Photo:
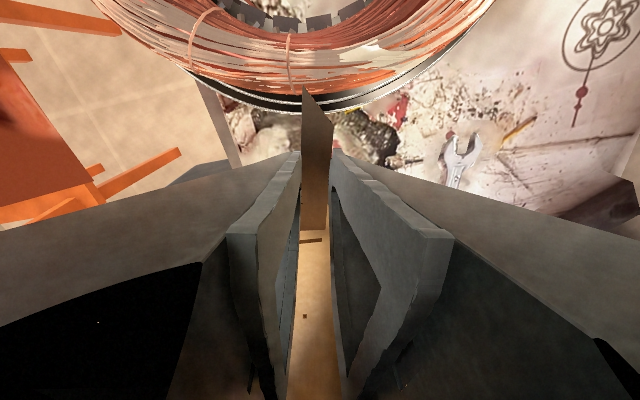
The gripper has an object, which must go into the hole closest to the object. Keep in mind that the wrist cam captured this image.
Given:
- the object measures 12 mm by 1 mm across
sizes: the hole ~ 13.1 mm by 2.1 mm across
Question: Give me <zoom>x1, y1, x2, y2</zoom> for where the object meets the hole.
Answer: <zoom>250, 140, 360, 250</zoom>
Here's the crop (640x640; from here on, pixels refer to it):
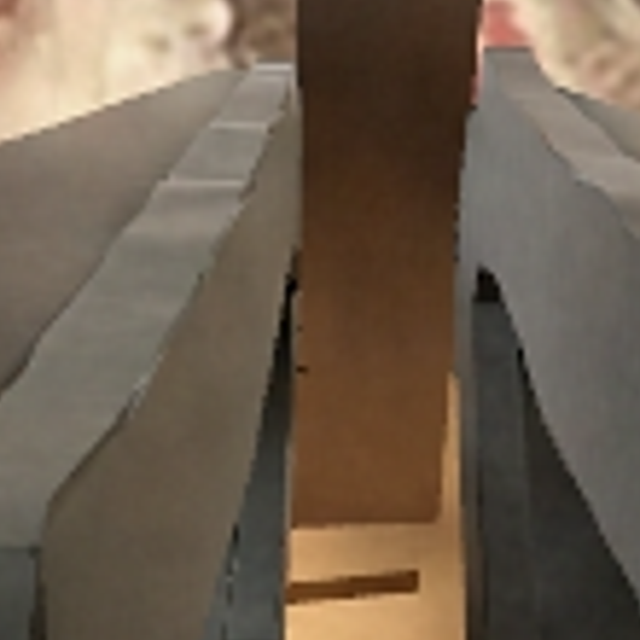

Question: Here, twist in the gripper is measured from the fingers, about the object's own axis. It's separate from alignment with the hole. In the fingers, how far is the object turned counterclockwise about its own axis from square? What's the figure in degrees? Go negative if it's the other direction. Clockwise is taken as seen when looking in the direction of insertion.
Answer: 3

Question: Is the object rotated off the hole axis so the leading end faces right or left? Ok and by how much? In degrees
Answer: Left, 10°

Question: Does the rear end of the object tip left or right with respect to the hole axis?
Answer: Right

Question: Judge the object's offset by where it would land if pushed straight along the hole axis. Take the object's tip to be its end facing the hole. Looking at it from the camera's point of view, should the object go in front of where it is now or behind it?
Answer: front

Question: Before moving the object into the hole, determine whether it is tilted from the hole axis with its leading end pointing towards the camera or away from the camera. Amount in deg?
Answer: Away, 7°

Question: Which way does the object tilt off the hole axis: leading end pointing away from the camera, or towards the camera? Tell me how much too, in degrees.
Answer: Away, 7°

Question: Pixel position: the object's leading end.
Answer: (361, 520)

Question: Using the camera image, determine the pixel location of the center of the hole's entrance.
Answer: (336, 589)

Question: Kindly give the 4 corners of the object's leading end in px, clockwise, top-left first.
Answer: (284, 518), (437, 512), (438, 523), (284, 529)

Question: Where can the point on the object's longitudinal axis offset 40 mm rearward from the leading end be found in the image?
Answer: (371, 121)

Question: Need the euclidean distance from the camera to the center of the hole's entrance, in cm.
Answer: 11.5 cm

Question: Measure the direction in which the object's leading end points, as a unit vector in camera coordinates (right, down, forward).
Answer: [-0.04, 0.66, 0.75]

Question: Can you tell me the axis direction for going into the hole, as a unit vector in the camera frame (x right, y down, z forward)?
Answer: [0.17, 0.70, 0.70]

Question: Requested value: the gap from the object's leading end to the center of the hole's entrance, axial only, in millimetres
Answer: 4 mm

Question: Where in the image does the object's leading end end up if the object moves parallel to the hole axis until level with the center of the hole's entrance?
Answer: (371, 551)

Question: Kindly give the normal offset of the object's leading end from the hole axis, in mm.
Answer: 4 mm
